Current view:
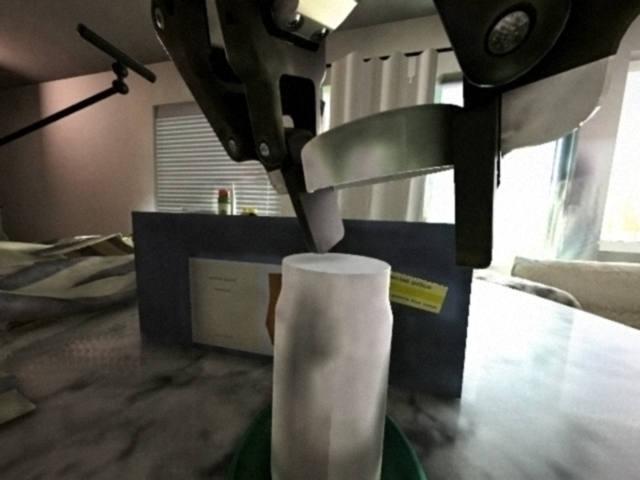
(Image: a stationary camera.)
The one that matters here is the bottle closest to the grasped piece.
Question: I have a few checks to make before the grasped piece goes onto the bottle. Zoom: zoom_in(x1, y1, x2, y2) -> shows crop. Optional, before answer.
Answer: zoom_in(180, 60, 570, 450)
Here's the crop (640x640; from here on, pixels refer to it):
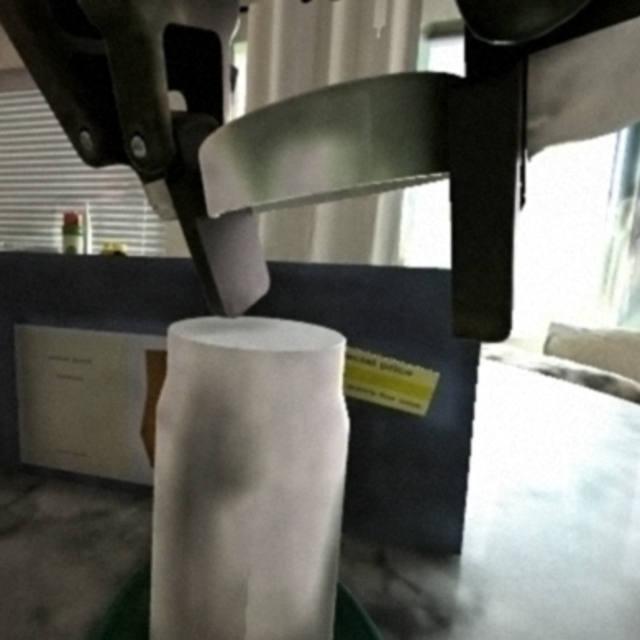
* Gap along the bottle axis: 30.5 mm
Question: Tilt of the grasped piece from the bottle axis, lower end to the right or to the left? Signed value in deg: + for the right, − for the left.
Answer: 10
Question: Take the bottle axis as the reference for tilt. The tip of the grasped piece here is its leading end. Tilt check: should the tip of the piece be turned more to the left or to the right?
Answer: left
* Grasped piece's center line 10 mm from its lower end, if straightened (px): [327, 150]
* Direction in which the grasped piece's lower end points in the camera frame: [0.15, 0.97, 0.20]
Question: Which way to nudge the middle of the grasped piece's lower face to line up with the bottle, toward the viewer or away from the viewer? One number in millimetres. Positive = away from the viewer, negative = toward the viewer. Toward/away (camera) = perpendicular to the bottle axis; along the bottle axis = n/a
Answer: 8.9
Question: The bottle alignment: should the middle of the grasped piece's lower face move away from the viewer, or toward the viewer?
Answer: Away
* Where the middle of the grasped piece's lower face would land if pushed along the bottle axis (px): [314, 341]
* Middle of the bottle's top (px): [254, 328]
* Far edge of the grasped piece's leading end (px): [312, 204]
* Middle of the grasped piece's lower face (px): [324, 199]
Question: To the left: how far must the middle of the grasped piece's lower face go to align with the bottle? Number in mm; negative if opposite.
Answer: 13.9
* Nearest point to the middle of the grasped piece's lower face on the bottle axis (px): [261, 207]
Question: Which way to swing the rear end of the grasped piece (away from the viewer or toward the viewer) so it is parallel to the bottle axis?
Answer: Away
